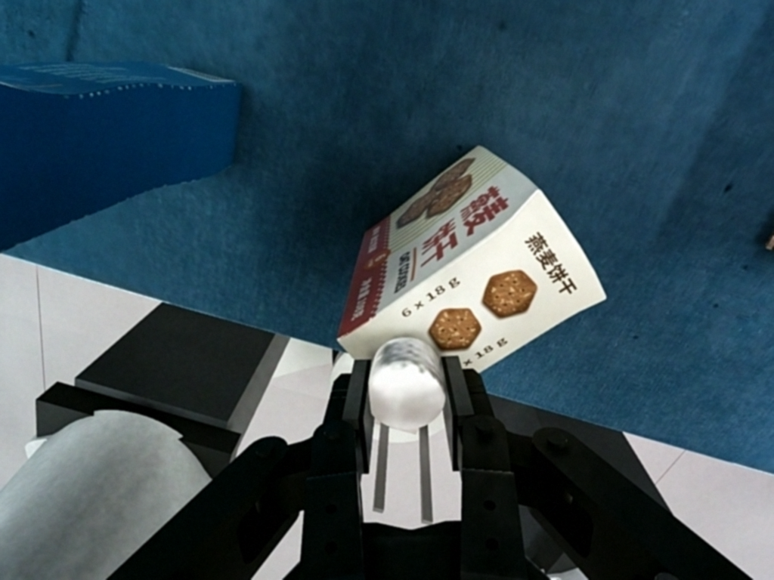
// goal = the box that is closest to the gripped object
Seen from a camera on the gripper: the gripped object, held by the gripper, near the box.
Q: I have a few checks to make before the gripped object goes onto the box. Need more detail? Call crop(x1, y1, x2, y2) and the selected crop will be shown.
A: crop(270, 220, 560, 510)
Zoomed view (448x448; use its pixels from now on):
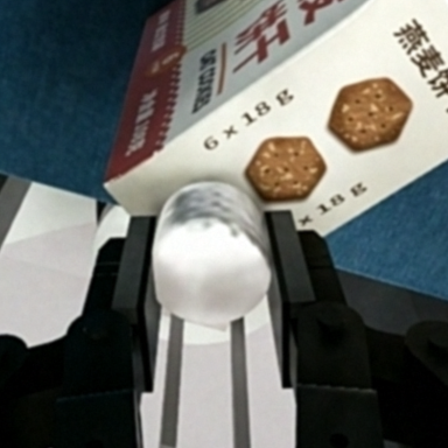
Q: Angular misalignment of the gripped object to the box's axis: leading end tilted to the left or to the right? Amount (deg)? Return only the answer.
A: right, 1°
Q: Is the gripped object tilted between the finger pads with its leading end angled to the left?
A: no
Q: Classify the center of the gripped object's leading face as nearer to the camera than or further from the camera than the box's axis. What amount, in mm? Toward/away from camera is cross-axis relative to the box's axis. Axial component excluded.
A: further, 6.2 mm
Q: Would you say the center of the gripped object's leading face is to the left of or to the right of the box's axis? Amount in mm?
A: left, 14.0 mm
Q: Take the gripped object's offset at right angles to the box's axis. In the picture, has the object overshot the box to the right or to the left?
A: It has overshot to the left.
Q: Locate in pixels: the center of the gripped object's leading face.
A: (210, 223)
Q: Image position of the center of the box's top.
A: (263, 185)
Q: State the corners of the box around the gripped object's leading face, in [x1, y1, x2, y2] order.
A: [160, 180, 260, 263]
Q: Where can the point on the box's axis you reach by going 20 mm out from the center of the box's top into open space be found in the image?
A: (269, 232)
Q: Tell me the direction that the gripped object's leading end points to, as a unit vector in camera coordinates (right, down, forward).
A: [0.06, -0.43, 0.90]
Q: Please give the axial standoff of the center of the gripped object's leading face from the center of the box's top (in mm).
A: 6.8 mm
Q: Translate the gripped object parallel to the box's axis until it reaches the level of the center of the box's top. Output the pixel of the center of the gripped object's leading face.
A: (210, 208)
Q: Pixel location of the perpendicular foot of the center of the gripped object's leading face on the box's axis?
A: (265, 200)
